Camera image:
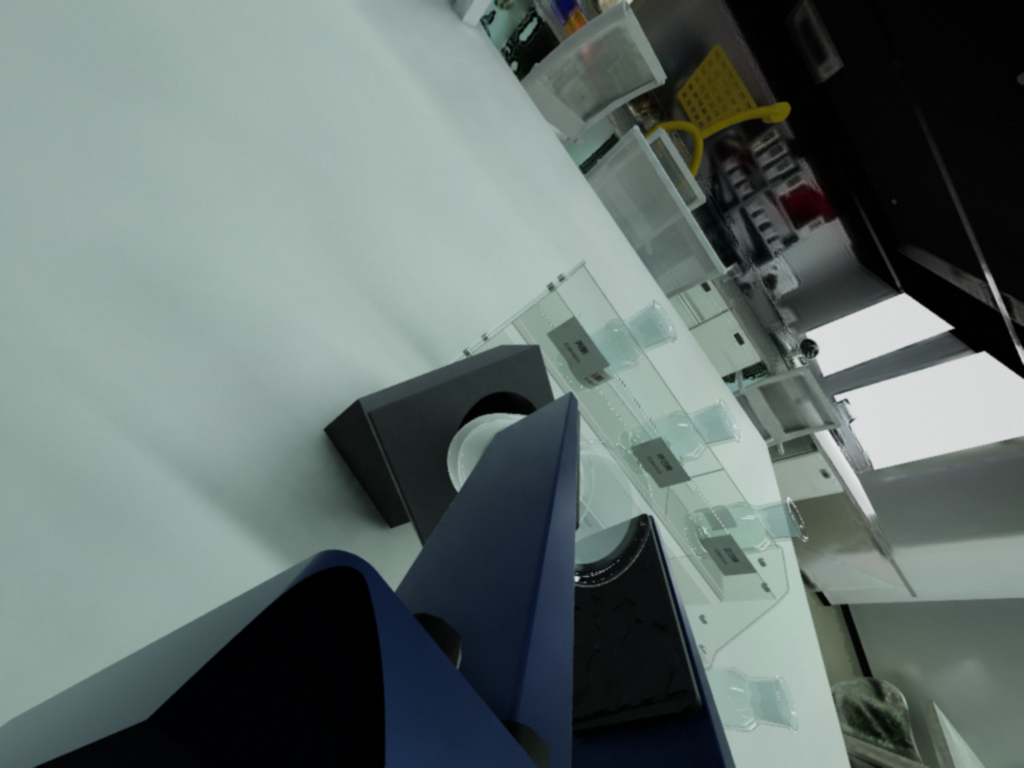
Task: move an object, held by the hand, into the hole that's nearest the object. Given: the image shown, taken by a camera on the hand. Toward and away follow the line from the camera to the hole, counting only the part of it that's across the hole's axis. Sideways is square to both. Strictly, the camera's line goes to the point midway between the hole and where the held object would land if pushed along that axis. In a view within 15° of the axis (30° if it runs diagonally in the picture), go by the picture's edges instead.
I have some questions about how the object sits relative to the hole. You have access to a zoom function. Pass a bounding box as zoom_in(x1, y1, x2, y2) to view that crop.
zoom_in(380, 320, 740, 680)
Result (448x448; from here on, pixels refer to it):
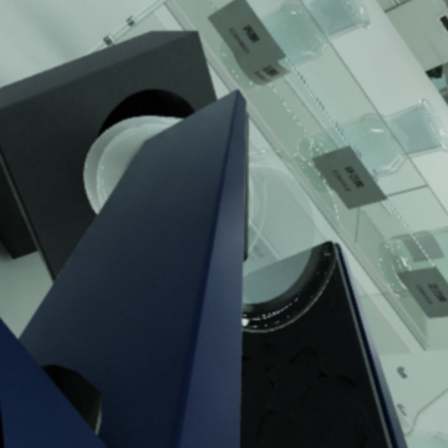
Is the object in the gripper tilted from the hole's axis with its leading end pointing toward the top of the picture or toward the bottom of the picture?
Down
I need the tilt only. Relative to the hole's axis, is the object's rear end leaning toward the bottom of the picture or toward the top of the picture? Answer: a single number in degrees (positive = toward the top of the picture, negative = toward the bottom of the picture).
3
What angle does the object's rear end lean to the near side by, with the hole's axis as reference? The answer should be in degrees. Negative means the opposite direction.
11
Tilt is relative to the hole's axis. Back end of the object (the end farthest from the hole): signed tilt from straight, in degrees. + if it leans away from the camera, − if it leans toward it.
-11°
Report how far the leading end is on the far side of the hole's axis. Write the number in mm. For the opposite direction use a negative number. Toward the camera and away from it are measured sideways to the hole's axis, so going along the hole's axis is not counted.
-2.1
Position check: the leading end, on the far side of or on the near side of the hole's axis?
Near side
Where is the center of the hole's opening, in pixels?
(152, 148)
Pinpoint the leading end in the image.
(140, 173)
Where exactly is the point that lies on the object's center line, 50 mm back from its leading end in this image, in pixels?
(190, 200)
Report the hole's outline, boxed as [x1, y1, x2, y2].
[96, 89, 203, 206]
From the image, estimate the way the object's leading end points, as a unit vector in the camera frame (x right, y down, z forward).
[-0.33, 0.05, 0.94]
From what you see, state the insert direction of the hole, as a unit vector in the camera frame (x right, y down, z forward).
[-0.45, -0.09, 0.89]
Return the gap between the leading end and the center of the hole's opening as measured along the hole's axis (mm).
5.7 mm
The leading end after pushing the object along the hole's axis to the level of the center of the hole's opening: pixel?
(134, 169)
